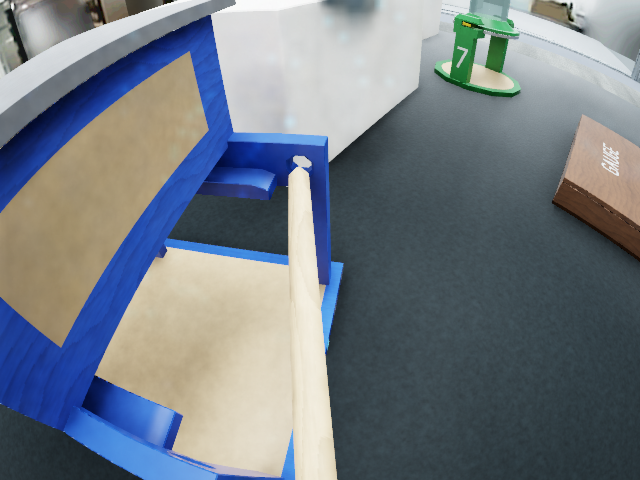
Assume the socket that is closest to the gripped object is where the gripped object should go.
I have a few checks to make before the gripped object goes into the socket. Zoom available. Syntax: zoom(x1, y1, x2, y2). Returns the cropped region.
zoom(260, 120, 360, 220)
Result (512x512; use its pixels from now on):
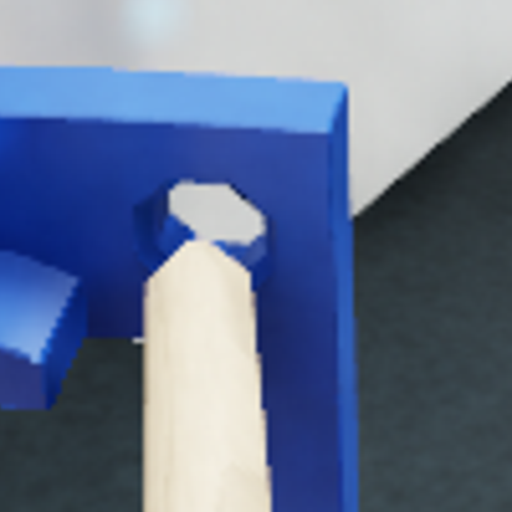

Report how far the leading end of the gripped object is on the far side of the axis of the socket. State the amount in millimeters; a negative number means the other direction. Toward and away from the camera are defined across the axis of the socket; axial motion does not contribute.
+0.3

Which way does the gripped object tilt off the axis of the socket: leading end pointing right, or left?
left

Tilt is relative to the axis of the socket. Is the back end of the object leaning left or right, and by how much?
Right, 12.3°

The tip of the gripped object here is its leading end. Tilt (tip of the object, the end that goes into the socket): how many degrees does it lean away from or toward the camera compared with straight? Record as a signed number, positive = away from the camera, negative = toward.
11.1°
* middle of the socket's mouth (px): (204, 239)
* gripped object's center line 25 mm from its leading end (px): (205, 442)
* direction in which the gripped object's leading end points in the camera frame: [-0.07, -0.68, 0.73]
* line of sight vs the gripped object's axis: 31.0 degrees
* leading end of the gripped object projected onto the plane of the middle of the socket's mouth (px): (204, 241)
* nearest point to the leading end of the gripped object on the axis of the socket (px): (198, 253)
